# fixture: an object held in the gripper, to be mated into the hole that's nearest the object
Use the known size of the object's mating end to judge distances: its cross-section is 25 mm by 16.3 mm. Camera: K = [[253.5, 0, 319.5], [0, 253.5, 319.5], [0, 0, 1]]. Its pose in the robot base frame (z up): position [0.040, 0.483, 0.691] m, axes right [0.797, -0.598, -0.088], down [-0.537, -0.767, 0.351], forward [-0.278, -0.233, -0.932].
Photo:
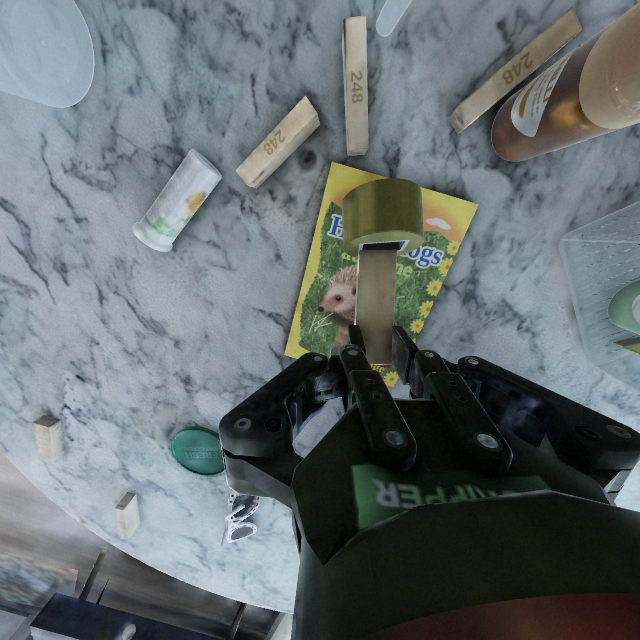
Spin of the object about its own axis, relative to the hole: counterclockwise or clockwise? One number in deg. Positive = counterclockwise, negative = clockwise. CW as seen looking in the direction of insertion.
-3

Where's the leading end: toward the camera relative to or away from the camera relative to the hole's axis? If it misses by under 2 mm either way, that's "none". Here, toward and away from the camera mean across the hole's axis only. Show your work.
Leading end at (376, 253), hole at (382, 247)
Gap along the axis ≈ 1.4 mm
Pushed straight in, it lands at (376, 250)
Its miss has a component of 3.2 px away from the camera
Scale that way ≈ 0.48 px/mm
Offset = 3.2 / 0.48 = 6.7 mm
Final answer: away

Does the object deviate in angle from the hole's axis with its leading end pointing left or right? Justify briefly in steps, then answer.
Leading end at (376, 253)
50 mm back along its center line: (375, 324)
If it were straight, that would be at (379, 324)
The difference has a component of 4.1 px left
At about 1.5 px/mm, that's 4.1 / 1.5 = 2.7 mm
Its tail end leans asin(2.7 / 50) = 3° that way, so its leading end points right
Final answer: right

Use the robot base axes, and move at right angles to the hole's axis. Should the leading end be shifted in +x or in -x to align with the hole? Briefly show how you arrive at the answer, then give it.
Move right ≈ 4.0 mm, along [0.86, -0.49, 0.12]
Move away from the camera ≈ -6.6 mm, along [-0.11, -0.41, -0.91]
x: 4.0 × 0.86 + -6.6 × -0.11 = 4.2 mm
Final answer: +x

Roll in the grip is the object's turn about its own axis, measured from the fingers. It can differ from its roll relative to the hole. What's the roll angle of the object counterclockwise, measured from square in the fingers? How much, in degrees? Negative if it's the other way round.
3

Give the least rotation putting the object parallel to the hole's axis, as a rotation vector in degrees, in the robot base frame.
[0, 1, 3]

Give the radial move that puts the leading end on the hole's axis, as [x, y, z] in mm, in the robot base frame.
[4.2, 0.7, 6.5]

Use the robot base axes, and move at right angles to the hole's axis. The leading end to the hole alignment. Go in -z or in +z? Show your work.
Move right ≈ 4.0 mm, along [0.86, -0.49, 0.12]
Move away from the camera ≈ -6.6 mm, along [-0.11, -0.41, -0.91]
z: 4.0 × 0.12 + -6.6 × -0.91 = 6.5 mm
Final answer: +z

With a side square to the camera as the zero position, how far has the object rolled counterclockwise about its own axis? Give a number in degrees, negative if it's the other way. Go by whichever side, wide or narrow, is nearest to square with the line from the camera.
-9

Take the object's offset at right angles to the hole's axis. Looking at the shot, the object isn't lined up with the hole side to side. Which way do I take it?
Right

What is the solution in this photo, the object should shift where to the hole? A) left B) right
B

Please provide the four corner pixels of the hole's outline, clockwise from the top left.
(363, 243), (405, 241), (399, 250), (361, 252)

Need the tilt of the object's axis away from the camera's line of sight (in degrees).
72°

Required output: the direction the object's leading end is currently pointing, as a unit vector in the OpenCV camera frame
[0.03, -1.00, 0.05]

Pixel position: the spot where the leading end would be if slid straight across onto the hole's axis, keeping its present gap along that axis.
(382, 249)
